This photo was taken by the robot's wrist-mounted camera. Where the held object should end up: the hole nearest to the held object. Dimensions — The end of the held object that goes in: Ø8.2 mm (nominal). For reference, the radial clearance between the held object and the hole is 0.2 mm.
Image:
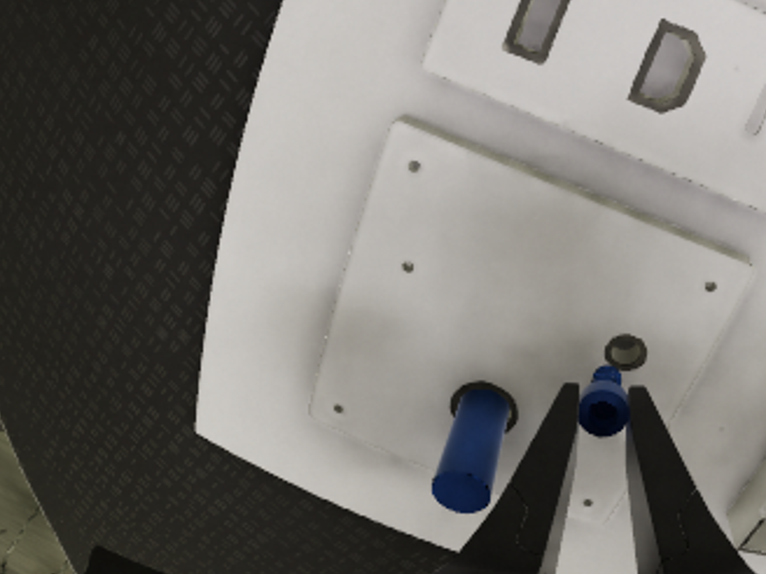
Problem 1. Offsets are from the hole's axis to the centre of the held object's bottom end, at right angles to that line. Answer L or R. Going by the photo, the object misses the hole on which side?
L
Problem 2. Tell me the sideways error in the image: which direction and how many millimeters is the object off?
Left, 6 mm
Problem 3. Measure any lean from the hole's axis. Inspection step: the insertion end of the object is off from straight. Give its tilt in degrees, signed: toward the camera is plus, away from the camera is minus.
-13°
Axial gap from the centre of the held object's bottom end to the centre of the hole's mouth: 9 mm
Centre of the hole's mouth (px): (625, 353)
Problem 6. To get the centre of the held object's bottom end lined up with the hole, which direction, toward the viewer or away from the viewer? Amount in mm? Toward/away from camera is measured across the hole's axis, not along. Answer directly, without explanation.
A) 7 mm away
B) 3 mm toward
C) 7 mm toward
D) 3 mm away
B
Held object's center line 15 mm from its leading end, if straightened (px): (608, 407)
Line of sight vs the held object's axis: 19 degrees
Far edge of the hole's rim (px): (626, 365)
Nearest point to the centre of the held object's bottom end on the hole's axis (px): (627, 368)
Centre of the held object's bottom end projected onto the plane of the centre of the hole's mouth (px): (606, 362)
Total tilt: 13 degrees
